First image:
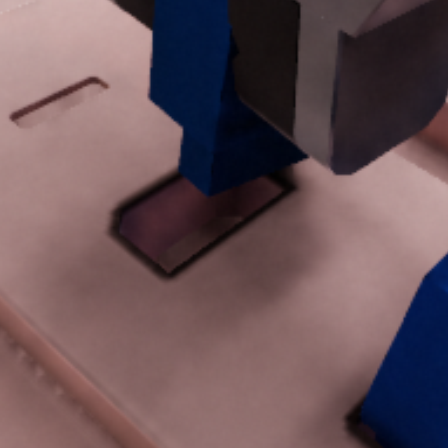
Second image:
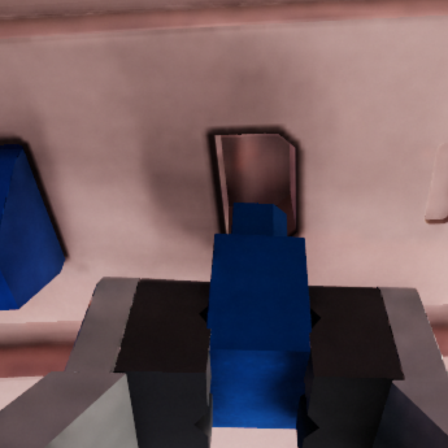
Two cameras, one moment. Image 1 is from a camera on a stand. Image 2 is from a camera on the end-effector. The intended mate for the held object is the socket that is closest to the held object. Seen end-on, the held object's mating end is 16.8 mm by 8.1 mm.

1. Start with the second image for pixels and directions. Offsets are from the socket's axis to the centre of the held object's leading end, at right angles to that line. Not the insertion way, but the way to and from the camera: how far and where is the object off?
6.6 mm too far from the camera
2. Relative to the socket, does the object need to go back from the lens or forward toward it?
Forward toward the lens, 6.6 mm.
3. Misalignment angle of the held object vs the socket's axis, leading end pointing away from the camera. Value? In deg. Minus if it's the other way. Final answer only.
-10
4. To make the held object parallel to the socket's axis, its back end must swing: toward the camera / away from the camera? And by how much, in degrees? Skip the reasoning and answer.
toward, 10°
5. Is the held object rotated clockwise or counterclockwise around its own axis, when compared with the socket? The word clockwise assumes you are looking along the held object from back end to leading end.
clockwise
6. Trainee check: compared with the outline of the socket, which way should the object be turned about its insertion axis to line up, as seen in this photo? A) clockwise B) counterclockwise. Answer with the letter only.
B
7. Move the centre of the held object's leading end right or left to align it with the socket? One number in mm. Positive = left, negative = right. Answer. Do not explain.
-0.2
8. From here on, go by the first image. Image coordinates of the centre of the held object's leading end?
[240, 159]
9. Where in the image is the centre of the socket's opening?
[199, 202]
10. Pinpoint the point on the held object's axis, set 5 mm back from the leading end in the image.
[247, 126]
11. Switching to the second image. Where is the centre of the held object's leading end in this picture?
[258, 241]
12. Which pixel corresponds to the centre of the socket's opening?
[258, 194]
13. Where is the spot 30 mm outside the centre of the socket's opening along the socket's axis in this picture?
[263, 343]
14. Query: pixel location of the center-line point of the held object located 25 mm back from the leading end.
[255, 389]
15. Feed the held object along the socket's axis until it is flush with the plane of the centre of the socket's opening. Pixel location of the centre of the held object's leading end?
[258, 229]
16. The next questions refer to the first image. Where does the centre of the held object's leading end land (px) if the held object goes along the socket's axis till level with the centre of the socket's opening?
[240, 178]
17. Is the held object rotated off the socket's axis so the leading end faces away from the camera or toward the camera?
toward
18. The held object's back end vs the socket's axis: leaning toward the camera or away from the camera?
away
